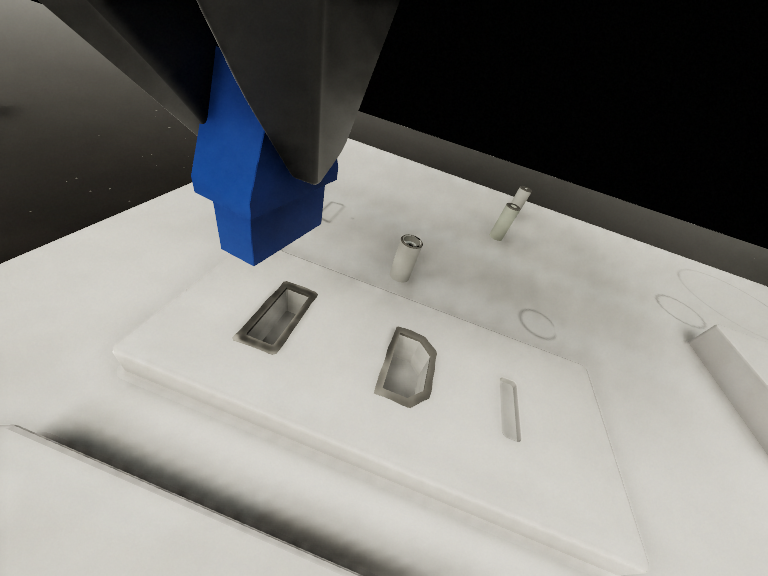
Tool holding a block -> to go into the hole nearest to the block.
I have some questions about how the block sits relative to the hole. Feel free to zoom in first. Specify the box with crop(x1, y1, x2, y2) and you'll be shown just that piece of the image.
crop(80, 40, 480, 440)
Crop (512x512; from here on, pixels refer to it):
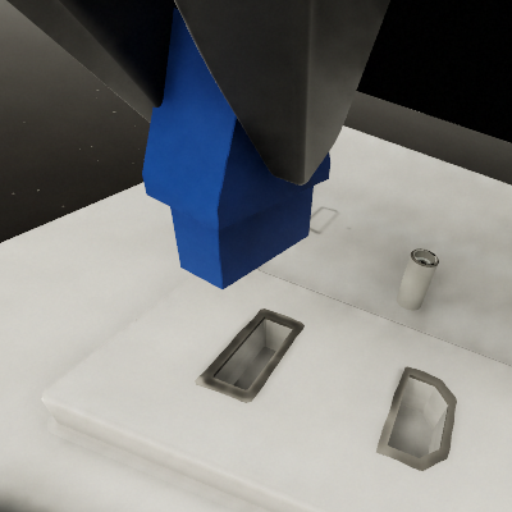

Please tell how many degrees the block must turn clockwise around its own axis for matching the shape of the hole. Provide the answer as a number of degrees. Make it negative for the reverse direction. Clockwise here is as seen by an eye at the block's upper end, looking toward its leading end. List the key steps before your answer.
Across its leading end, its midline runs from (233, 239) to (271, 259)
Matched to the hole, that would run from (230, 241) to (273, 257)
So it's rolled about 10° clockwise
=> -10

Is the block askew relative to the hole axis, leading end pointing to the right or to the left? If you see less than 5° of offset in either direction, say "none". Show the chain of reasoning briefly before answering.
Leading end at (252, 249)
10 mm back along its center line: (250, 182)
If it were straight, that would be at (251, 183)
The difference has a component of 0.5 px to the left
At about 8.52 px/mm, that's 0.5 / 8.52 = 0.1 mm
Its upper end leans asin(0.1 / 10) = 1° that way, so its leading end points to the right
=> none

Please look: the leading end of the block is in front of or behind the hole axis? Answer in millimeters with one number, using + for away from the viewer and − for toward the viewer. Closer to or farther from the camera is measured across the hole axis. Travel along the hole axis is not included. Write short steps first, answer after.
Leading end at (252, 249), hole at (256, 350)
Gap along the axis ≈ 29.8 mm
Pushed straight in, it lands at (253, 375)
Its miss has a component of 25.7 px toward the viewer
Scale that way ≈ 3.84 px/mm
Offset = 25.7 / 3.84 = 6.7 mm
=> -6.7

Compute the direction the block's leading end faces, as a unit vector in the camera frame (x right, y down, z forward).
[-0.23, 0.72, 0.65]

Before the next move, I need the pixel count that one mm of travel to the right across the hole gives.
5.1

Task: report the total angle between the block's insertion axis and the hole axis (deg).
1
